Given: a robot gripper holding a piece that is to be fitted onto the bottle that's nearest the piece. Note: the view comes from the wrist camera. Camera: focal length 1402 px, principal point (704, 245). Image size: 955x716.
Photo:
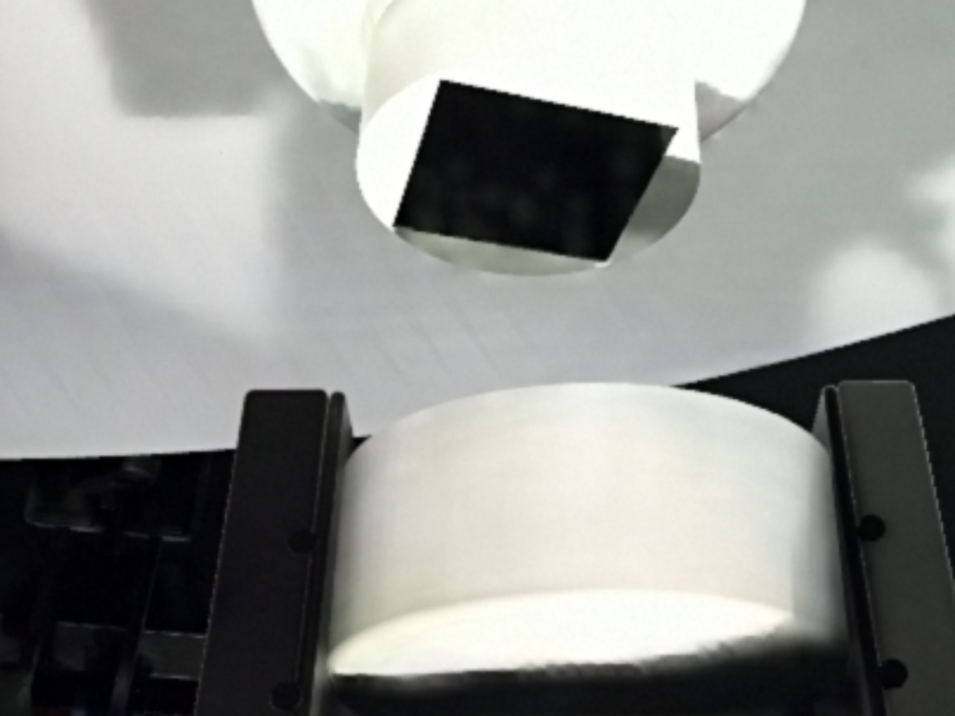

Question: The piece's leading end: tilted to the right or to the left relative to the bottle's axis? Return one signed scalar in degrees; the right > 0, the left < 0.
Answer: +1
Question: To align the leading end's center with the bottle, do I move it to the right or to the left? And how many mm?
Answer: Left, 5.1 mm
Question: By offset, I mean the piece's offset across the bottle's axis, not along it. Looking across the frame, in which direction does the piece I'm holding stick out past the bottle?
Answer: To the right.
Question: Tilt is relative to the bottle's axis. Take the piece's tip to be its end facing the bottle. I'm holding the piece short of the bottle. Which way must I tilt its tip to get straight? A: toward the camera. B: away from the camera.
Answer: B
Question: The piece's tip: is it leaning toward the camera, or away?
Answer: toward
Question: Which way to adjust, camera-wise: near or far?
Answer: Near.
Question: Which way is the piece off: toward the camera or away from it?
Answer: Away from the camera, 3.9 mm.
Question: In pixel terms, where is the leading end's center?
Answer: (591, 493)
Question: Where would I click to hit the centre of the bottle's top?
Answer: (530, 177)
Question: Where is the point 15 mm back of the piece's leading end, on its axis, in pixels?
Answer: (591, 681)
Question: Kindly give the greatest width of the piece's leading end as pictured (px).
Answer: 491 px
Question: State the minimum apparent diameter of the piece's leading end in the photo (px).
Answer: 192 px
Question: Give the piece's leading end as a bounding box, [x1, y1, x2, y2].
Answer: [342, 383, 833, 575]
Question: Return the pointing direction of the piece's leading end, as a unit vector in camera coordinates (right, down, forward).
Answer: [-0.04, -0.84, 0.53]
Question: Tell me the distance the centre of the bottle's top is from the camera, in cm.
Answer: 12.8 cm
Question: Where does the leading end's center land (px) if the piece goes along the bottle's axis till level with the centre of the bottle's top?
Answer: (586, 204)
